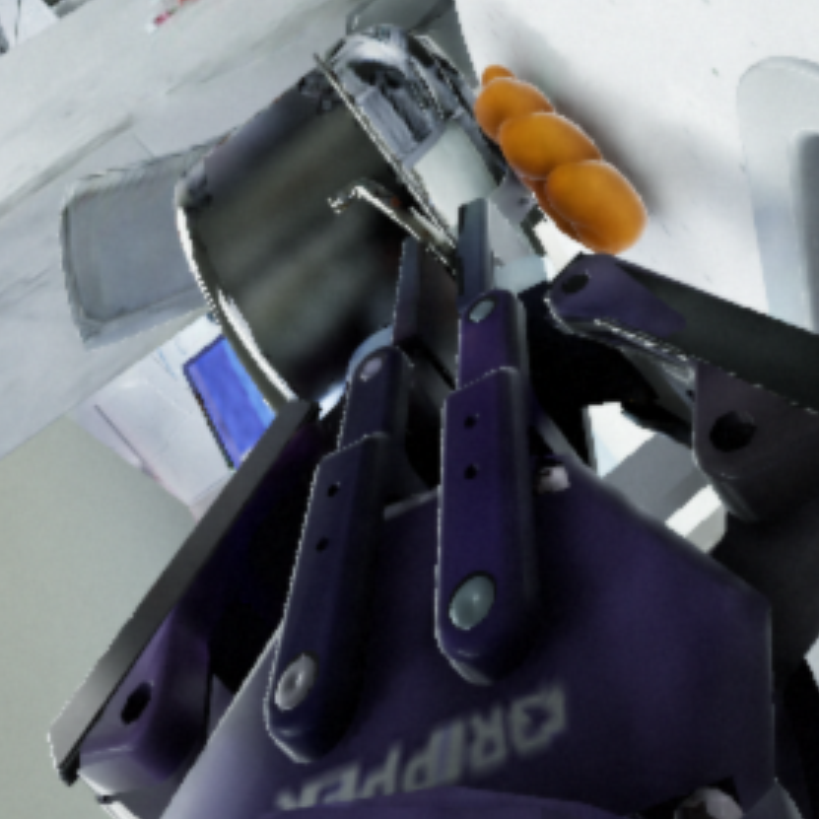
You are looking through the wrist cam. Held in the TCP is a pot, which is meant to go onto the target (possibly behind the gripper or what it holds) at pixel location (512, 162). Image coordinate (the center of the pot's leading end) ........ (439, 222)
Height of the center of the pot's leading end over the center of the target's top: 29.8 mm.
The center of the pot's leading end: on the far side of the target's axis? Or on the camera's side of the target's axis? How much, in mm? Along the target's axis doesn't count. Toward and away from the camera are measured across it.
Can't tell exactly from this view: probably between 5.0 mm to the camera's side and 18.0 mm to the far side. I'd look again from closer, or from another side.

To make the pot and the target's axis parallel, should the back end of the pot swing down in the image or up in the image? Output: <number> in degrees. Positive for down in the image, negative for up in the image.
-1

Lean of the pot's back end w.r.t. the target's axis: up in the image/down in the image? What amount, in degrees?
1° down

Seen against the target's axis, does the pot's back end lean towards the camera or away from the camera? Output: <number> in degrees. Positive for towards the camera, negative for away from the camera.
-3
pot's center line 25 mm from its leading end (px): (374, 272)
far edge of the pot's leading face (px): (436, 223)
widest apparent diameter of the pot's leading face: 444 px
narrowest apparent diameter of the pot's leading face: 10 px
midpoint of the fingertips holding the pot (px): (472, 254)
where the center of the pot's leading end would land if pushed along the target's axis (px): (515, 166)
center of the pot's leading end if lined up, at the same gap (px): (436, 218)
